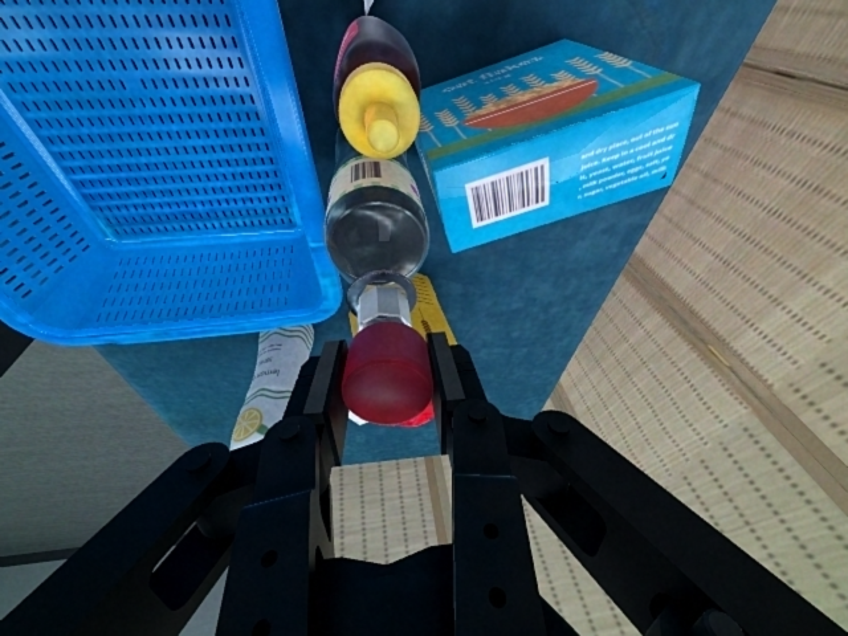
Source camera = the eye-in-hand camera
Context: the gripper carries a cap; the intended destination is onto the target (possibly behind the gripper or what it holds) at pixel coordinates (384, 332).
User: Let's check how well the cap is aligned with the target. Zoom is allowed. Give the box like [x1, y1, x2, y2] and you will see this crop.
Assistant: [290, 200, 530, 440]
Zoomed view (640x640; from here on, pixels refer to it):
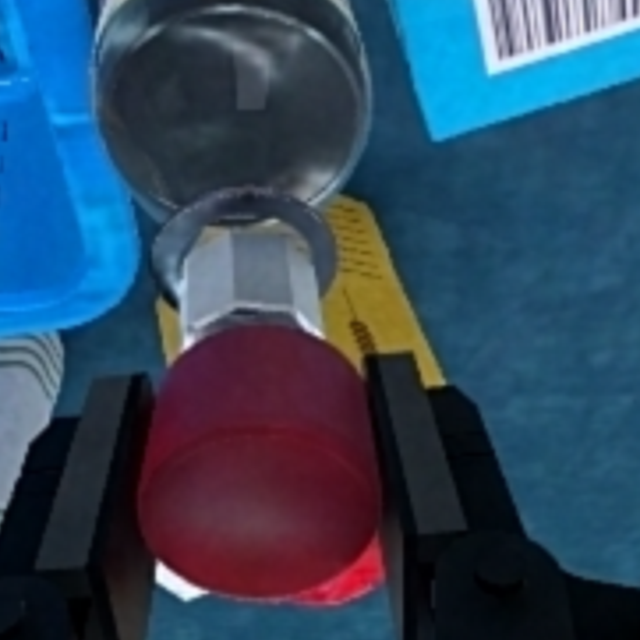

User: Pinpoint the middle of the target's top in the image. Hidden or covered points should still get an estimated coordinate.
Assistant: (252, 352)

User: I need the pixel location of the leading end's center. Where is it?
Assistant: (263, 414)

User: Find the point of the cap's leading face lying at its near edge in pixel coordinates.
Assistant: (258, 323)

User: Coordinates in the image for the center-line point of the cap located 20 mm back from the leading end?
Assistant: (260, 515)

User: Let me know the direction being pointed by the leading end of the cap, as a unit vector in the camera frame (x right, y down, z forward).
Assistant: [-0.07, -0.51, 0.86]

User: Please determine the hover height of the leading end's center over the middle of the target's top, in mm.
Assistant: 22.7 mm

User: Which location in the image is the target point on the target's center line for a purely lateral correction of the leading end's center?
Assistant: (260, 465)

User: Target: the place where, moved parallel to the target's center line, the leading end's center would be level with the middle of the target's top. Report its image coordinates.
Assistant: (254, 301)

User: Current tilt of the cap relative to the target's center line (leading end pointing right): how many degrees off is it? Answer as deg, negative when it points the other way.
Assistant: 4

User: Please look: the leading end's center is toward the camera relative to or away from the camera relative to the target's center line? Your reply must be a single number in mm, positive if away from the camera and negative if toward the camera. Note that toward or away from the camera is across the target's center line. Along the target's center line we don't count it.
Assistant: -11.7

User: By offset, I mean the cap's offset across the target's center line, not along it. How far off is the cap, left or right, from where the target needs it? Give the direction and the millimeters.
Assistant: 0.9 mm right

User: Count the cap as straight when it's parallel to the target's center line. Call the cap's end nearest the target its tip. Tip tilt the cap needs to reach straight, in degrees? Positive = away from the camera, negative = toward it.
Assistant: -14°

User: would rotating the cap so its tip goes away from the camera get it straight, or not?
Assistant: no

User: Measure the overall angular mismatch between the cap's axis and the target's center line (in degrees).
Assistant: 15 degrees
